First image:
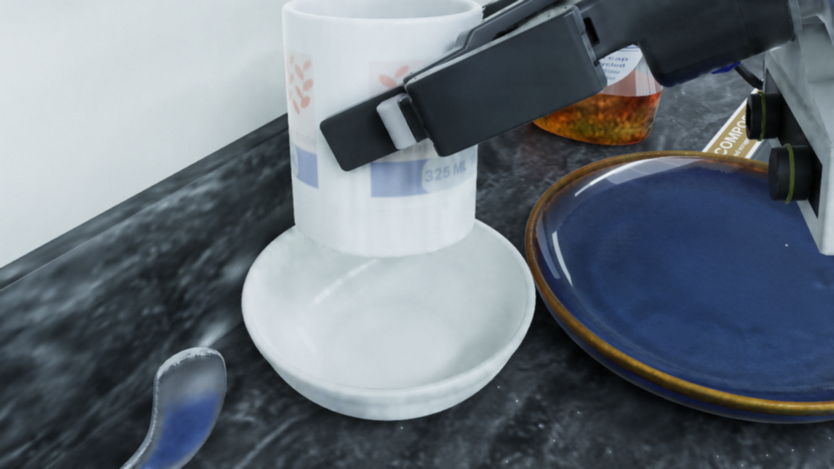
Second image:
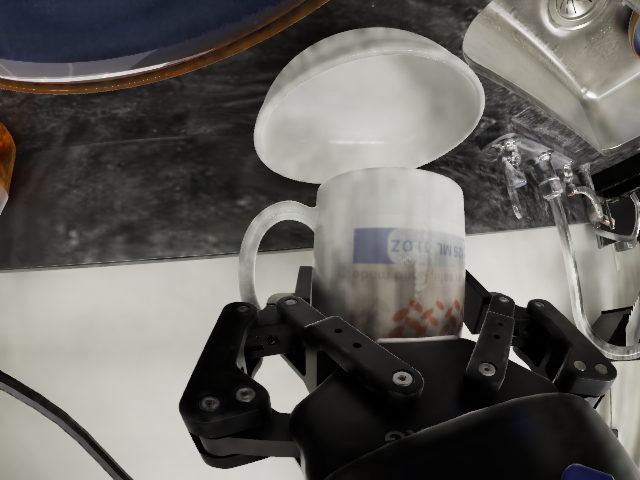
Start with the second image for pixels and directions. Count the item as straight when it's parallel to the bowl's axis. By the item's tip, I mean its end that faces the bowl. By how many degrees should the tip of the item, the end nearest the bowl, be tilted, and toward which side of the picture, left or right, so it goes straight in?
13° to the left

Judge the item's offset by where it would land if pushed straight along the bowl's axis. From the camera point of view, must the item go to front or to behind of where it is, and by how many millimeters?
To front, 1.1 mm

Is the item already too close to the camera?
No

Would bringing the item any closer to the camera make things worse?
No
